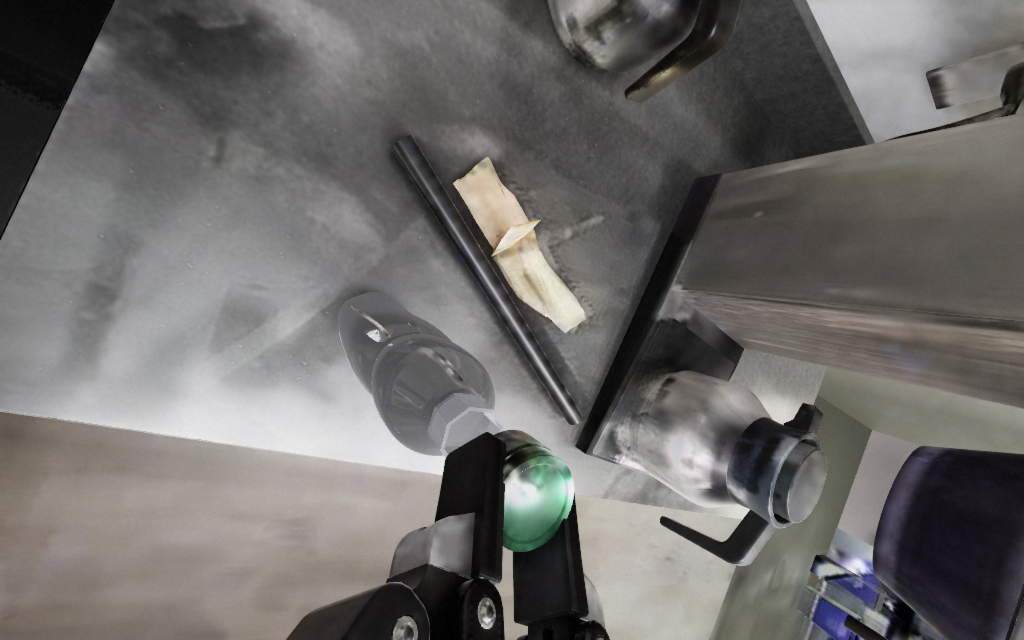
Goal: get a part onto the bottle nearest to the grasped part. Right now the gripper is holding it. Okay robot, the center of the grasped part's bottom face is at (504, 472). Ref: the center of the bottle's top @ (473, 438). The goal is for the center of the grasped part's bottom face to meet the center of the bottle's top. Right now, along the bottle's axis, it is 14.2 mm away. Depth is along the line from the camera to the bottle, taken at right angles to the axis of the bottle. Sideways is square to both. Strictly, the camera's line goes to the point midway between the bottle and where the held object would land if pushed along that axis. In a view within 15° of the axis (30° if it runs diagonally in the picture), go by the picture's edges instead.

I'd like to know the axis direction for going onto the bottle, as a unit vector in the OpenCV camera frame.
[-0.48, -0.16, 0.87]
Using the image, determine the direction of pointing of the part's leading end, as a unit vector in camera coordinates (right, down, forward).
[-0.47, -0.09, 0.88]
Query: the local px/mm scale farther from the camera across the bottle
2.2
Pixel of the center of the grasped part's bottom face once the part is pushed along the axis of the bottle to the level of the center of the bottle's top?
(487, 453)
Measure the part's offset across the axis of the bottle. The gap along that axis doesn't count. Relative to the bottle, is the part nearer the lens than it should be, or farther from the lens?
Farther
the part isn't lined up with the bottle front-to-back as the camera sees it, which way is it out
back, away from the camera
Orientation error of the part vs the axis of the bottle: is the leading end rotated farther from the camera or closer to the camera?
Farther
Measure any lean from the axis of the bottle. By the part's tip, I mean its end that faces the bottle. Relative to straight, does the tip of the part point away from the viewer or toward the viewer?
away
